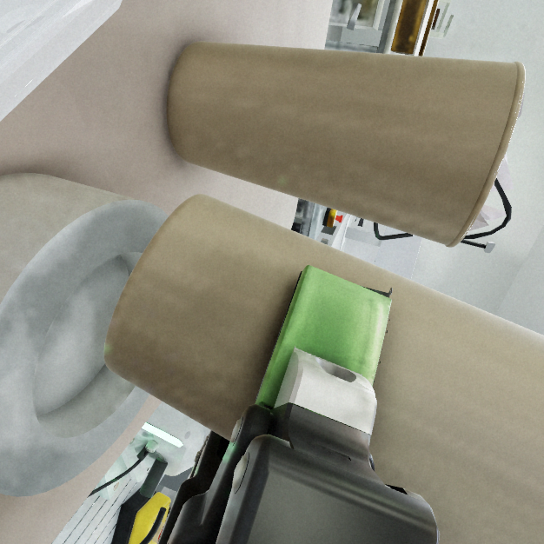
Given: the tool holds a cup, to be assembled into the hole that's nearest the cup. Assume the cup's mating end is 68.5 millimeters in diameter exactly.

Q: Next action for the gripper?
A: Tilt the cup's back end 6.4° up in the image and 16.0° towards the camera, pivoting on its leading end. Move the cup 26 mm down in the image and 14 mm away from the camera. Then guide it straight in.
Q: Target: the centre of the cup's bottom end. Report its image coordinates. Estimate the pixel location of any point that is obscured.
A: [158, 279]
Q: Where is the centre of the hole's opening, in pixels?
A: [113, 342]
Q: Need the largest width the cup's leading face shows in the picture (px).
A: 197
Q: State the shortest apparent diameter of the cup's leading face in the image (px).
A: 47
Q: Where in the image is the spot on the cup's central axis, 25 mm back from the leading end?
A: [223, 311]
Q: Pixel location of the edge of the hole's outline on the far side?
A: [154, 349]
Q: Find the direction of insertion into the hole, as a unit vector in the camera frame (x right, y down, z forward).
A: [-0.93, -0.28, 0.24]
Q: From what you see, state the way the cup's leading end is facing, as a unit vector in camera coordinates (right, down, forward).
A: [-0.90, -0.44, -0.01]
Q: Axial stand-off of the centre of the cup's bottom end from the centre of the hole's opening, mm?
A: 14 mm
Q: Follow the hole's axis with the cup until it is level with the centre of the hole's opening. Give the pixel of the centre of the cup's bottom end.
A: [123, 267]
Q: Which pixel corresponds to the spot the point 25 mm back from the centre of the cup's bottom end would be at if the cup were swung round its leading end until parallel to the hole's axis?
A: [223, 300]
